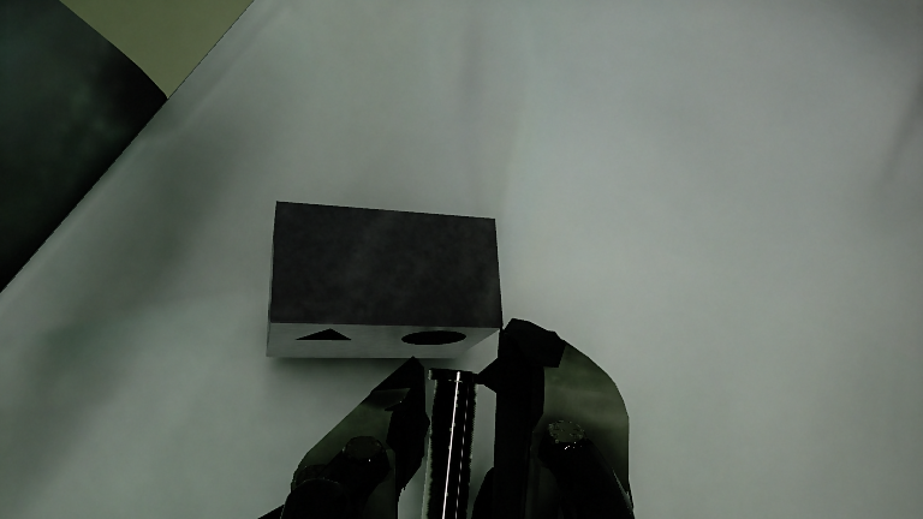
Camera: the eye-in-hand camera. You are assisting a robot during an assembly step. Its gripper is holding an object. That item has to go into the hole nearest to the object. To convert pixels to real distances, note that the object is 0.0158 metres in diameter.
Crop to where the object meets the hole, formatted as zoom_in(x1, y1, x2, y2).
zoom_in(300, 210, 590, 500)
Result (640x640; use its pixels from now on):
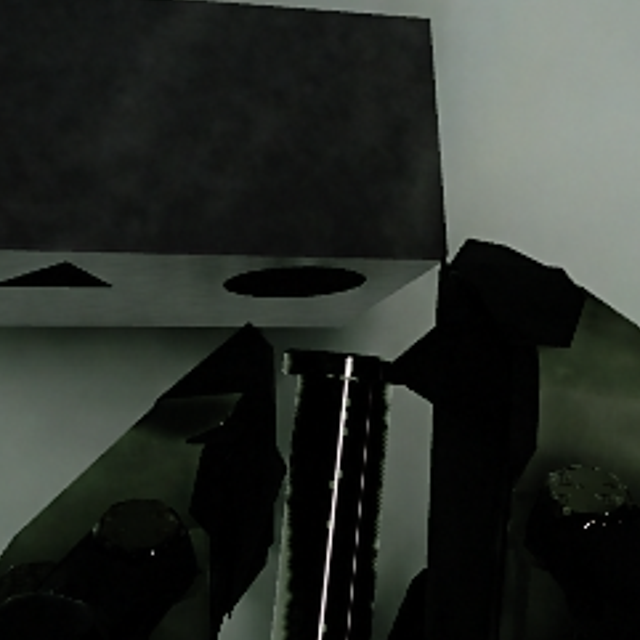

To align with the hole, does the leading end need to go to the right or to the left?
Left

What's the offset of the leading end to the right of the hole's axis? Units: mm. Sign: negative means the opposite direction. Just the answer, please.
6.3

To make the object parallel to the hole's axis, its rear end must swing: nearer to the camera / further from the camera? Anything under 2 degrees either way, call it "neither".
Nearer

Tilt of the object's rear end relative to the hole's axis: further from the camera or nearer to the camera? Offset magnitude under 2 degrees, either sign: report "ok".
Further

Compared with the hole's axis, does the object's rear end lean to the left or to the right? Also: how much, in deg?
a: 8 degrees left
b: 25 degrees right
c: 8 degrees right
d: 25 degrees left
a

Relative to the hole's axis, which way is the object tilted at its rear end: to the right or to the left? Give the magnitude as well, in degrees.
8 degrees left

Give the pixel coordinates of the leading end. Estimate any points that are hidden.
x=347, y=355

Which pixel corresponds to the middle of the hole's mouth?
x=294, y=282

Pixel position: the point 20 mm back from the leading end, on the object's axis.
x=332, y=520

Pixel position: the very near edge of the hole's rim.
x=292, y=267

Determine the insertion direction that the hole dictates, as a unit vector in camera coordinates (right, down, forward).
[-0.05, -0.94, 0.33]

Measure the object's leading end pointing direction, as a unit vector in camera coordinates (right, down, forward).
[0.09, -0.97, 0.20]

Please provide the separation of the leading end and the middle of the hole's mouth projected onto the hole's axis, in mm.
9.9

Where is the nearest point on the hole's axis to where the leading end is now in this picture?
x=297, y=360
